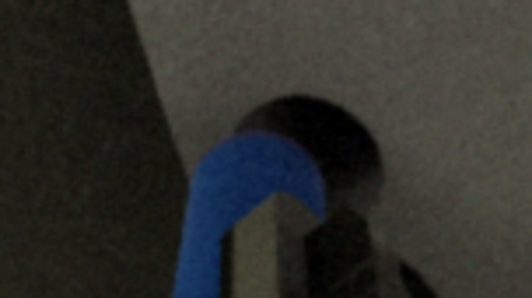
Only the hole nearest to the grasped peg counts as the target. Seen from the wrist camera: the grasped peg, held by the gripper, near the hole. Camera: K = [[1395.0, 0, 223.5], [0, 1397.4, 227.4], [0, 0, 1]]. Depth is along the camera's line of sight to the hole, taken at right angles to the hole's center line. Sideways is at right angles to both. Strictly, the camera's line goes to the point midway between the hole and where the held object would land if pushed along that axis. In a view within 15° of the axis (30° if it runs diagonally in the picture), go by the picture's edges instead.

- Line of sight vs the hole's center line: 28°
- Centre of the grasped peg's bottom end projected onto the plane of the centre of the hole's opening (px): [277, 154]
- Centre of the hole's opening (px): [304, 170]
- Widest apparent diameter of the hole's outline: 161 px
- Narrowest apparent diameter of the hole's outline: 142 px
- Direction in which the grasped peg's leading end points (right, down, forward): [0.05, -0.48, 0.87]

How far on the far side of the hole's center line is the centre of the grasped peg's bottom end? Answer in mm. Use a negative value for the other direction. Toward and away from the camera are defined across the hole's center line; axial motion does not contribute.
0

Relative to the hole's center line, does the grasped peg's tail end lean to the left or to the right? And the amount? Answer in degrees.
12° right
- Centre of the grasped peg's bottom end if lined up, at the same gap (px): [285, 206]
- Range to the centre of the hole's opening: 17.8 cm
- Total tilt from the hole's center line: 13°
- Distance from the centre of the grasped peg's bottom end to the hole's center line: 4 mm
